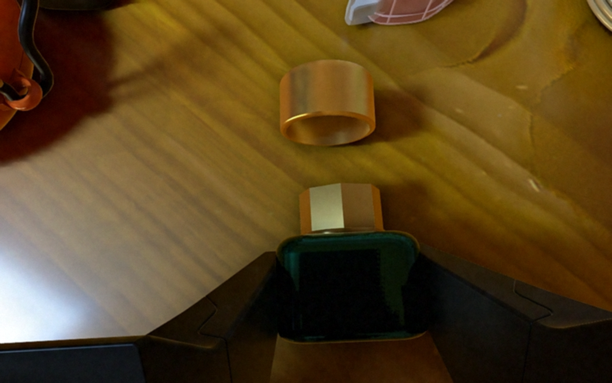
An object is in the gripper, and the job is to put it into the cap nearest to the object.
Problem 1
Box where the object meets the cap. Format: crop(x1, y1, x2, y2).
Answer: crop(140, 3, 520, 383)
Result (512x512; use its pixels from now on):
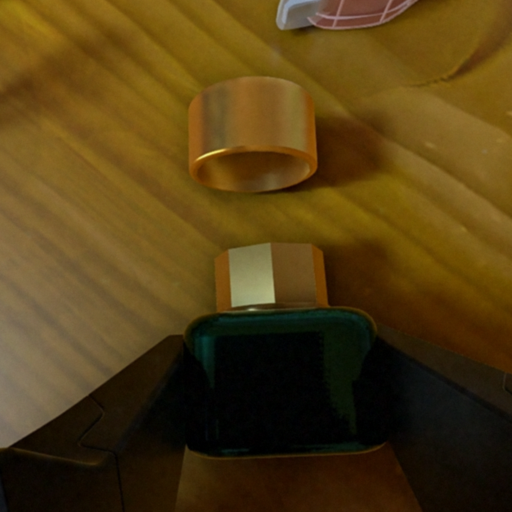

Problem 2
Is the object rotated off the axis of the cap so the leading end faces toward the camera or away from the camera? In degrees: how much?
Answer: away, 3 degrees

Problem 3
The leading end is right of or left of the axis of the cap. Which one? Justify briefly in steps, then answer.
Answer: Leading end at (268, 253), cap at (252, 173)
Gap along the axis ≈ 19.1 mm
Pushed straight in, it lands at (265, 176)
Its miss has a component of 12.5 px right
Scale that way ≈ 4.15 px/mm
Offset = 12.5 / 4.15 = 3.0 mm
=> right

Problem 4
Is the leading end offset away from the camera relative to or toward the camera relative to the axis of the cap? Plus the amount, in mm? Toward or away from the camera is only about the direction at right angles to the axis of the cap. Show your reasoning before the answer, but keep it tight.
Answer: Leading end at (268, 253), cap at (252, 173)
Gap along the axis ≈ 19.1 mm
Pushed straight in, it lands at (265, 176)
Its miss has a component of 4.1 px away from the camera
Scale that way ≈ 1.43 px/mm
Offset = 4.1 / 1.43 = 2.9 mm
=> away, 2.9 mm

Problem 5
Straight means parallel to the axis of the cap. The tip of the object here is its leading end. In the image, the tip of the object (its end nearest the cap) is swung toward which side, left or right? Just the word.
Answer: left

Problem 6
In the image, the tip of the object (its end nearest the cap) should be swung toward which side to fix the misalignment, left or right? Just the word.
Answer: right
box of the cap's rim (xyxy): [196, 151, 309, 190]
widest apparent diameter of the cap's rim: 113 px
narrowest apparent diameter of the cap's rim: 39 px
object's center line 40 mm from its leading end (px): (280, 432)
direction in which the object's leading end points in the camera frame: [-0.04, -0.97, 0.24]
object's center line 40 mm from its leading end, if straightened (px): (274, 431)
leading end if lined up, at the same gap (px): (255, 251)
